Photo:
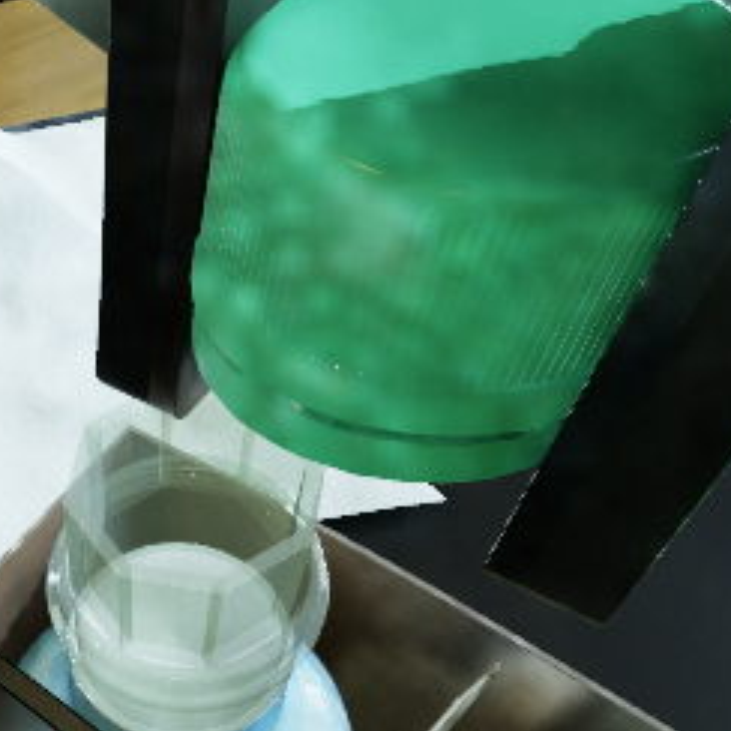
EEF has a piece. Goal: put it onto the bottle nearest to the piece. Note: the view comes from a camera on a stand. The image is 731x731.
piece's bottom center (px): [393, 340]
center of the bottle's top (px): [192, 480]
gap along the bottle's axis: 16.0 mm
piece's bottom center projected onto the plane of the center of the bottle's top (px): [347, 477]
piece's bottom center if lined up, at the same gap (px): [205, 349]
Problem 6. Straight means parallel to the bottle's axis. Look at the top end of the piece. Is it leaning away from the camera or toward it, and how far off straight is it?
Away from the camera, 10 degrees
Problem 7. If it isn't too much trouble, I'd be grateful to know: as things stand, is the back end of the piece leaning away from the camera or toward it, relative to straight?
Away
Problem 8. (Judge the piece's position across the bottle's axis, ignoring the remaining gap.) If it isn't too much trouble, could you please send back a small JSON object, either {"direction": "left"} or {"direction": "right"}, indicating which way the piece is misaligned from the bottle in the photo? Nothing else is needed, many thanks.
{"direction": "right"}
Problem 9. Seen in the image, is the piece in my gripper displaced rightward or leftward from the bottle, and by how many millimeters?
Rightward, 11.3 mm
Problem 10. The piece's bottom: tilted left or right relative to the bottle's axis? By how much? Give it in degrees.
1° left
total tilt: 10°
